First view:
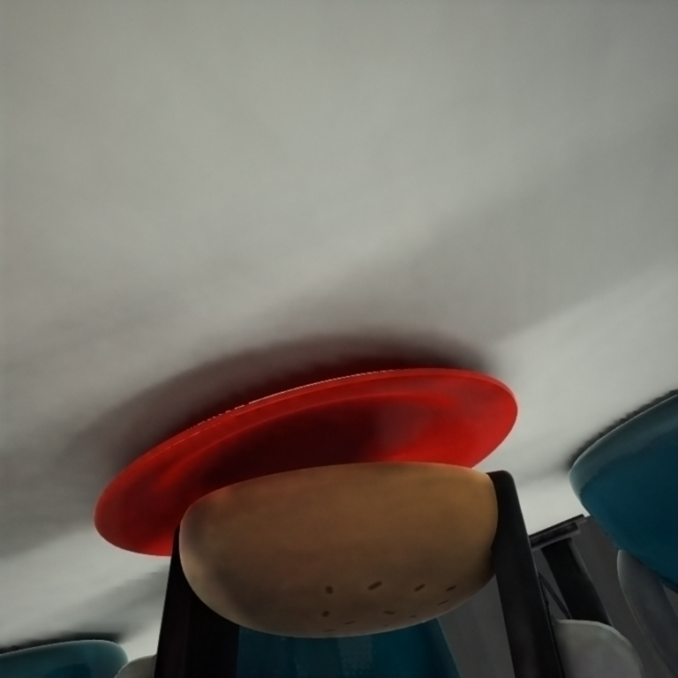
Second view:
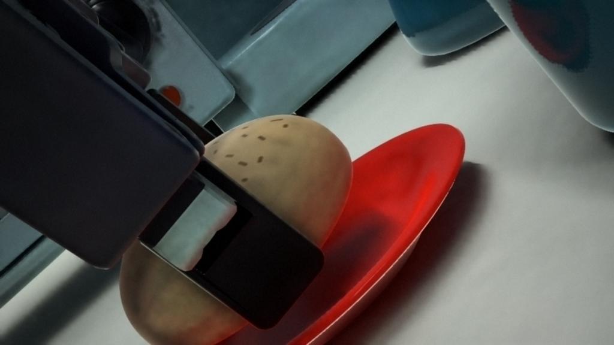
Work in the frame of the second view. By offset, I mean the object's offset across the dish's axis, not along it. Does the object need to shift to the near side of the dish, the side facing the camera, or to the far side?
near
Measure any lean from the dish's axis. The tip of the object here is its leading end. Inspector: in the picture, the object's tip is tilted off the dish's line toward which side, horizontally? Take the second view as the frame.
Right
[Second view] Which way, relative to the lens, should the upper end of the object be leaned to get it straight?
Away from the lens
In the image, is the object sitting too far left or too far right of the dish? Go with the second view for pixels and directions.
Left
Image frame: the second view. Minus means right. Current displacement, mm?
5.6 mm
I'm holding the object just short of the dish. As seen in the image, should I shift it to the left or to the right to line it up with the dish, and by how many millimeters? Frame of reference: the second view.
To the right, 5.6 mm
